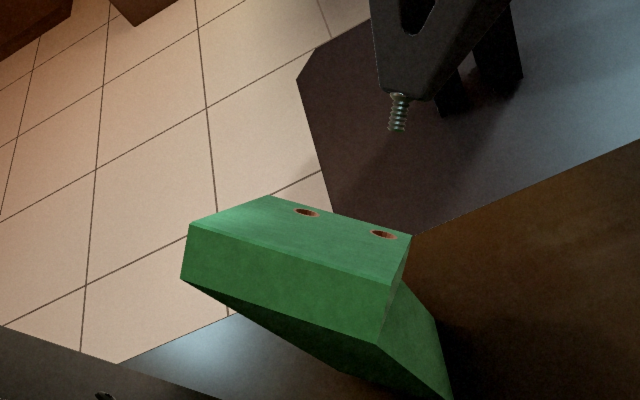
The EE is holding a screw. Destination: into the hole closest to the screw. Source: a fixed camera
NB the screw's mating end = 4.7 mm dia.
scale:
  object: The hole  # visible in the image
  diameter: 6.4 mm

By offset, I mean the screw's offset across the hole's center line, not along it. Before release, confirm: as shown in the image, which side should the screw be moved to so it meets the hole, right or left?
Right
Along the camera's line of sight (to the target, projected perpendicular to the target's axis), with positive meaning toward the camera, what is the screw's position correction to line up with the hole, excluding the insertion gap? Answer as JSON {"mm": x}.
{"mm": -2}
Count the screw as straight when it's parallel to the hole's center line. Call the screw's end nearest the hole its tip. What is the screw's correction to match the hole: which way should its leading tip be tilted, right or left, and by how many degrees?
Left, 3 degrees
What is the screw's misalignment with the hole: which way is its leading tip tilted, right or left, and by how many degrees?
Right, 3 degrees
